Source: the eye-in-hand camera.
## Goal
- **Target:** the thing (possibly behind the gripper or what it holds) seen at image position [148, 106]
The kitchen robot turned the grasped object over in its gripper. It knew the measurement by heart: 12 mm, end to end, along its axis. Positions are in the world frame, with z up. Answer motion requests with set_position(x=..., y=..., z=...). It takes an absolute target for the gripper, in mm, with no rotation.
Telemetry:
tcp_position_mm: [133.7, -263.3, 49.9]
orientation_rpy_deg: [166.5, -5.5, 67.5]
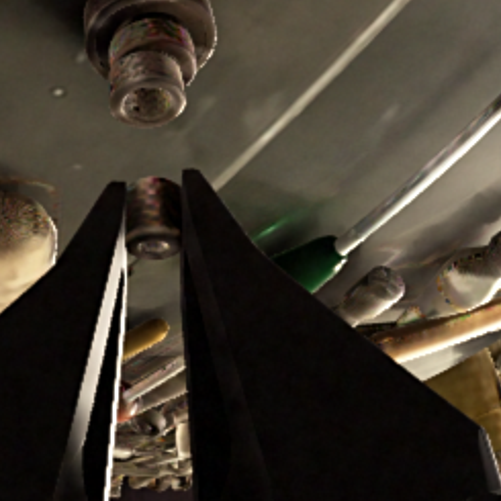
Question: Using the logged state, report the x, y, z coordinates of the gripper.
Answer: [133.7, -263.3, 49.9]

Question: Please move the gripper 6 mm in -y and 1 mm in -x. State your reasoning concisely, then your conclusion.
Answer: Now at [133.7, -263.3, 49.9]
Move by [-1.0, -6.0, 0.0]
x: 133.7 - 1.0 = 132.7
y: -263.3 - 6.0 = -269.3
z: 49.9 + 0.0 = 49.9
=> set_position(x=132.7, y=-269.3, z=49.9)

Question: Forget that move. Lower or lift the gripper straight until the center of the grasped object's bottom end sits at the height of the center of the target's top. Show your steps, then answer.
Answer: Now at [133.7, -263.3, 49.9]
Move by [0.0, 0.0, -19.9]
x: 133.7 + 0.0 = 133.7
y: -263.3 + 0.0 = -263.3
z: 49.9 - 19.9 = 30.0
=> set_position(x=133.7, y=-263.3, z=30.0)
